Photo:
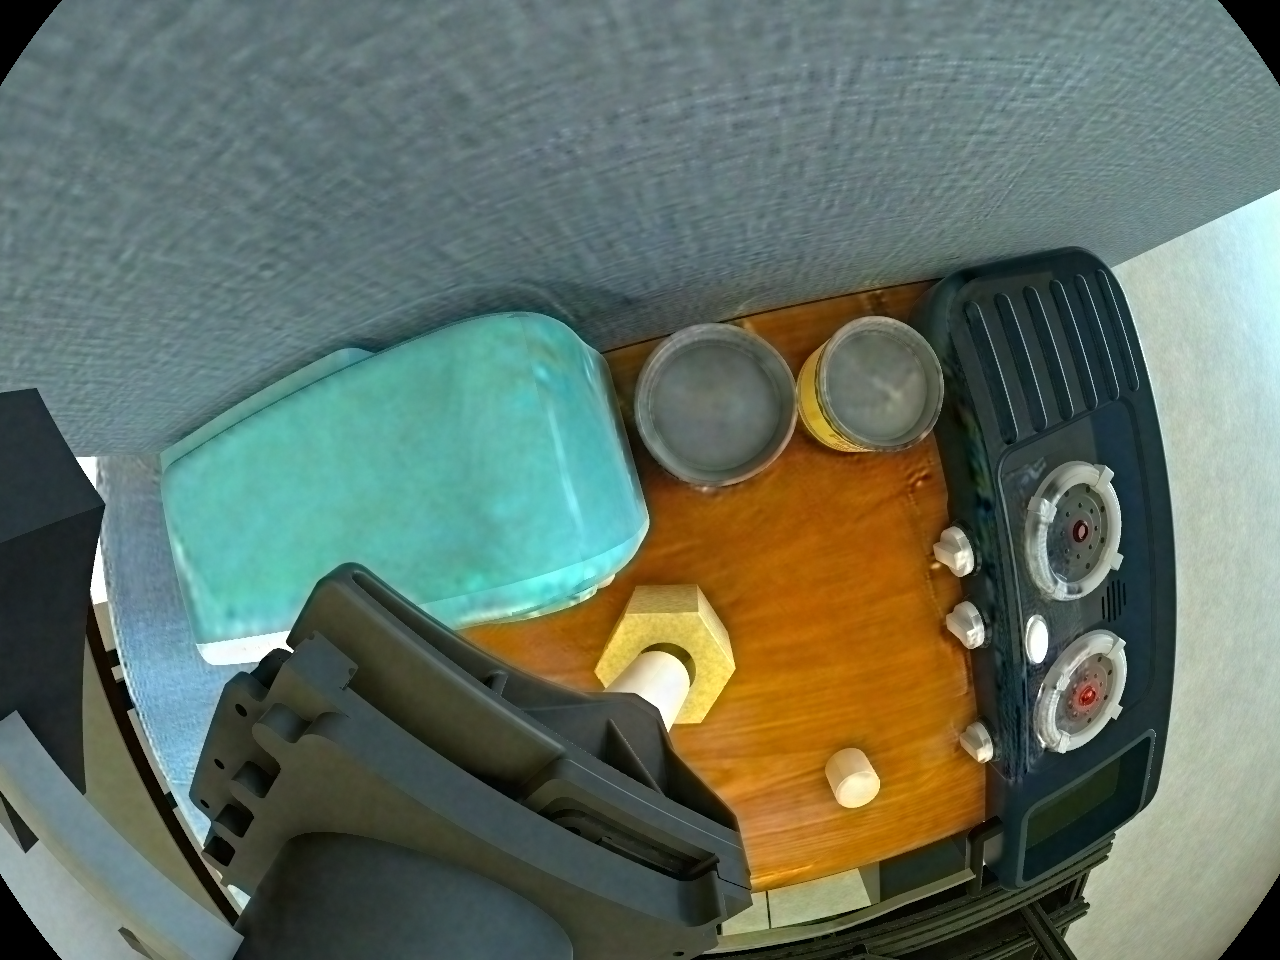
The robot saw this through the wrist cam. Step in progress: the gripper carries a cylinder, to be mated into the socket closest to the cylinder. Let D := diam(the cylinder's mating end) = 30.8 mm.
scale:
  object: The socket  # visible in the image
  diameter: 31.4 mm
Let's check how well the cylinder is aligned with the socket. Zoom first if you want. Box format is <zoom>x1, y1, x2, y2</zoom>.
<zoom>590, 610, 720, 740</zoom>
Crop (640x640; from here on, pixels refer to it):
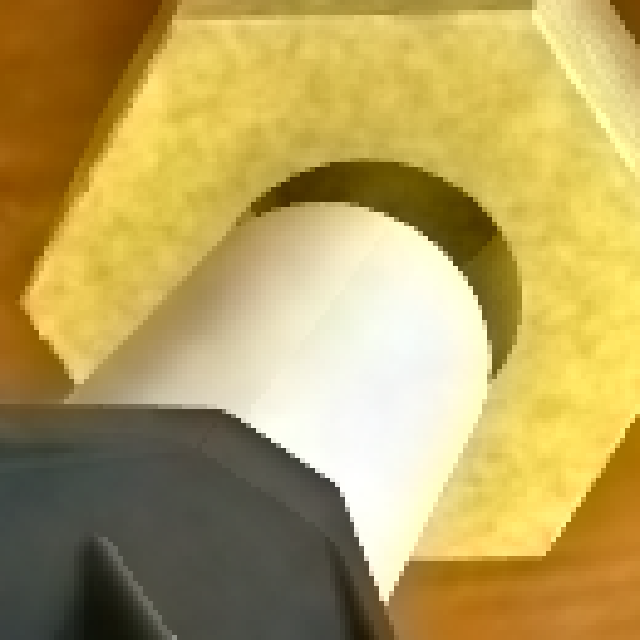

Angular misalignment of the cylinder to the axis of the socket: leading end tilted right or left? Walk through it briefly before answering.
Leading end at (334,349)
20 mm back along its center line: (280,422)
If it were straight, that would be at (320,443)
The difference has a component of 42.9 px left
At about 11.51 px/mm, that's 42.9 / 11.51 = 3.7 mm
Its rear end leans asin(3.7 / 20) = 11° that way, so its leading end points right
Answer: right

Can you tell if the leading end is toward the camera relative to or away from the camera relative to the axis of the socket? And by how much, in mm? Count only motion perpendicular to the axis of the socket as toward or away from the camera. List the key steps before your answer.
Leading end at (334,349), socket at (364,303)
Gap along the axis ≈ 14.2 mm
Pushed straight in, it lands at (342,291)
Its miss has a component of 9.3 px toward the camera
Scale that way ≈ 9.01 px/mm
Offset = 9.3 / 9.01 = 1.0 mm
Answer: 1.0 mm toward

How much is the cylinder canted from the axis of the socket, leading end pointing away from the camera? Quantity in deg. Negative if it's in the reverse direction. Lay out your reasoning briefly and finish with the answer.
Leading end at (334,349)
20 mm back along its center line: (280,422)
If it were straight, that would be at (320,443)
The difference has a component of 13.6 px toward the camera
At about 9.97 px/mm, that's 13.6 / 9.97 = 1.4 mm
Its rear end leans asin(1.4 / 20) = 4° that way, so its leading end points away from the camera
Answer: 4
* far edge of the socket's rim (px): (346,439)
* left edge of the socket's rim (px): (208,283)
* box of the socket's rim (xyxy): [208, 160, 521, 439]
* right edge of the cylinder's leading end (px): (490,378)
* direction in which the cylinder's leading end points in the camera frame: [0.27, 0.04, 0.96]
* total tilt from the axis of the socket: 11°
